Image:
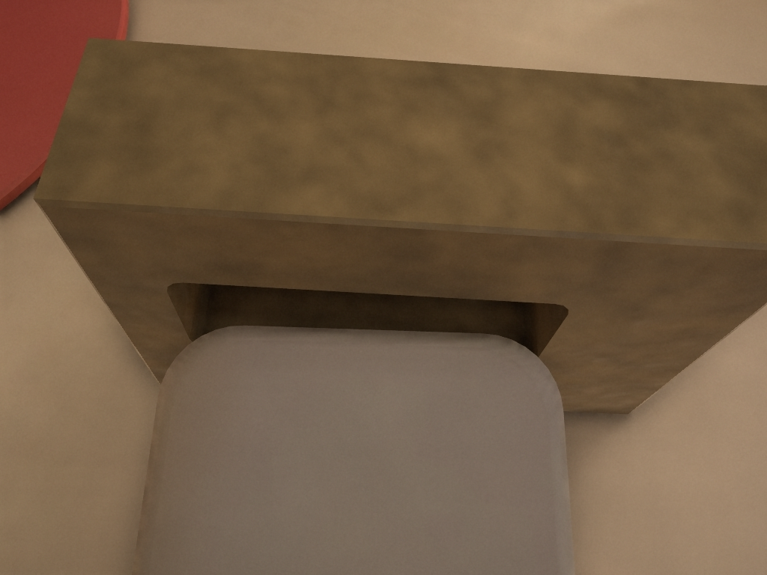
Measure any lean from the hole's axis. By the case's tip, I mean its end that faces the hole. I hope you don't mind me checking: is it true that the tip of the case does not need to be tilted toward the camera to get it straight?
Yes
